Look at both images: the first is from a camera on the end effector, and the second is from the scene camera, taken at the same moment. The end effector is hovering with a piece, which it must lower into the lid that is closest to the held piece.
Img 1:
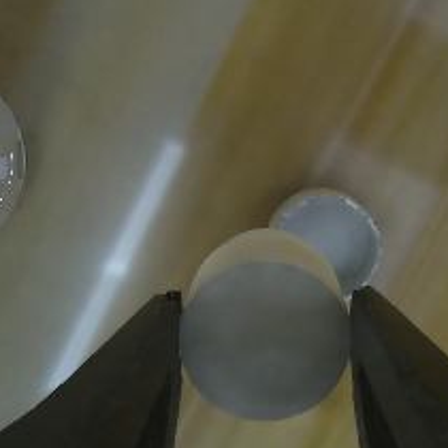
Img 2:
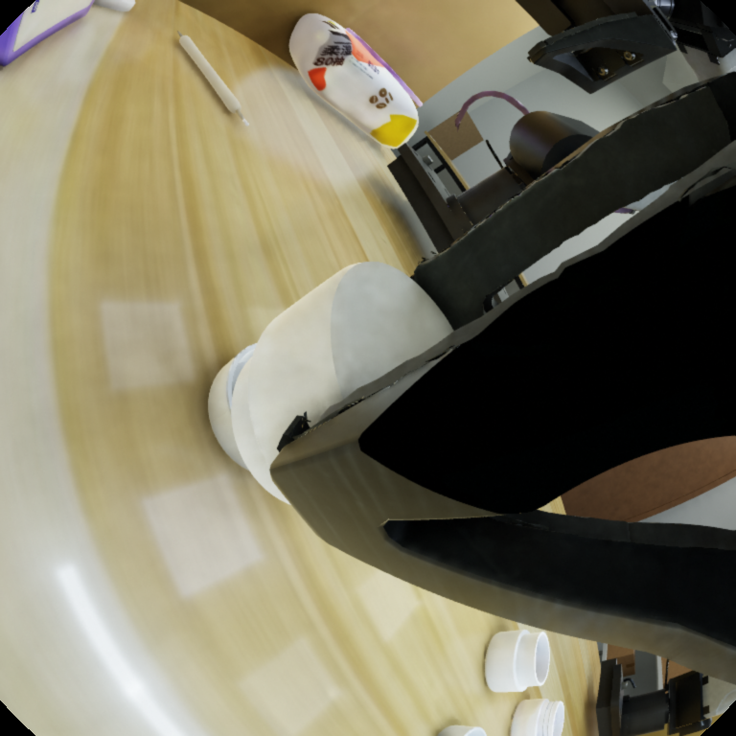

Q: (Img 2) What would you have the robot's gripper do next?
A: Swing the piece's tail end 4 deg toward the top of the picture and 3 deg to the far side, pivoting on its leading end. Shift the piece 5.7 mm toward the top of the picture and 18.0 mm to the far side. Then push it straight in.
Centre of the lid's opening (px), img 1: (325, 251)
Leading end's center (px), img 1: (266, 285)
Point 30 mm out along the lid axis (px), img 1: (351, 298)
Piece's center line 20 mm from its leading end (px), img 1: (265, 332)
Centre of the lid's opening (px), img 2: (286, 402)
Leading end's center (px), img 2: (308, 422)
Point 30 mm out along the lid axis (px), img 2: (378, 349)
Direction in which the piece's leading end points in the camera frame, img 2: [-0.74, 0.34, 0.58]
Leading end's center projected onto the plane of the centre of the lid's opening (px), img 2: (244, 452)
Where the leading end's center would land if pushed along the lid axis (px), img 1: (260, 253)
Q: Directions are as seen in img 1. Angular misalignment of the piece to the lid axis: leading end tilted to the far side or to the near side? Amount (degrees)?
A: Near side, 1 deg
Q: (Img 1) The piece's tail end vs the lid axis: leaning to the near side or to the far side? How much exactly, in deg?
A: Far side, 1 deg
